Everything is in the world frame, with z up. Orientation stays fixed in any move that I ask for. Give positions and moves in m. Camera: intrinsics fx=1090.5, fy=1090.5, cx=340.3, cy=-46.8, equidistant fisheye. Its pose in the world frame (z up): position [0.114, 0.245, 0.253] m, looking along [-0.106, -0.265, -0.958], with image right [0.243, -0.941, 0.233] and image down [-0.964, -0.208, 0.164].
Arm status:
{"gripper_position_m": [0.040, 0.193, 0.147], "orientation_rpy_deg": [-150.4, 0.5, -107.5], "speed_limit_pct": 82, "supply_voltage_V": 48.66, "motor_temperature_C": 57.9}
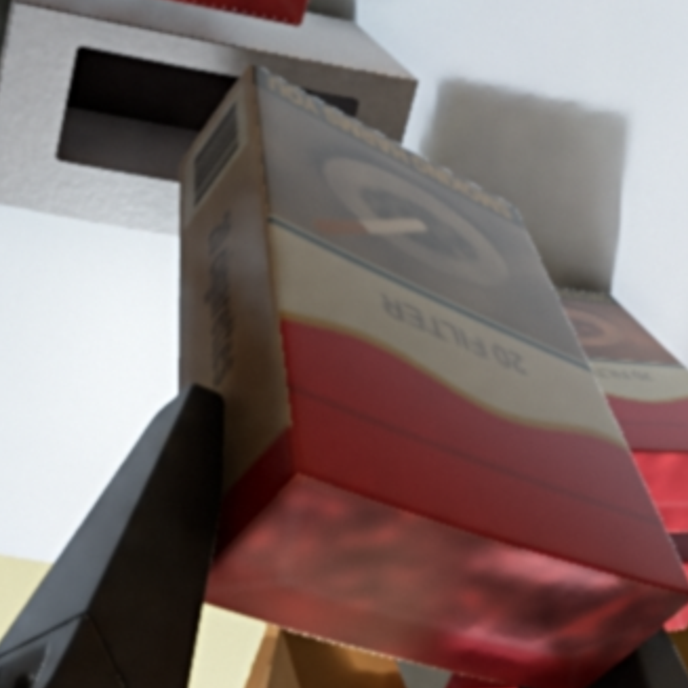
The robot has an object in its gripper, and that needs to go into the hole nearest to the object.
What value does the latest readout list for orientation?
[-150.4, 0.5, -107.5]
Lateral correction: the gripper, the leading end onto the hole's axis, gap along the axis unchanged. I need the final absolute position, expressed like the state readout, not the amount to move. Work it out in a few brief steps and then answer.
Now at [0.040, 0.193, 0.147]
Move by [-0.005, 0.020, 0.000]
x: 0.040 - 0.005 = 0.035
y: 0.193 + 0.020 = 0.213
z: 0.147 + 0.000 = 0.147
=> [0.035, 0.213, 0.147]
